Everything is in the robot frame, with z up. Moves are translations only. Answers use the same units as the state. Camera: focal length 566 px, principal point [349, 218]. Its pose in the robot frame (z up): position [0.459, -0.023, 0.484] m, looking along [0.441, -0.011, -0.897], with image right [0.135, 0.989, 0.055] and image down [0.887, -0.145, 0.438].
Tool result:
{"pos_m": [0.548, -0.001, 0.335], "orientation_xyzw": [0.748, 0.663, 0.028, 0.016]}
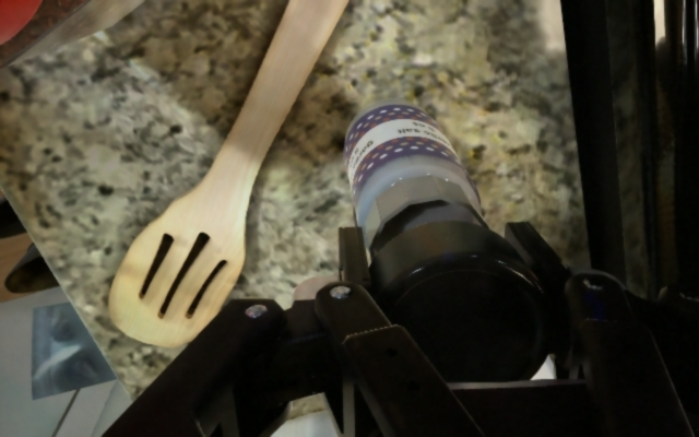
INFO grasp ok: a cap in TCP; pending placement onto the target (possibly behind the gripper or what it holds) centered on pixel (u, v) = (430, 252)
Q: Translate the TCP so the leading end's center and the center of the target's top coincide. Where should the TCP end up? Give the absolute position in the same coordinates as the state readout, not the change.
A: [0.551, 0.000, 0.307]

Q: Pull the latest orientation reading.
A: [0.748, 0.663, 0.028, 0.016]
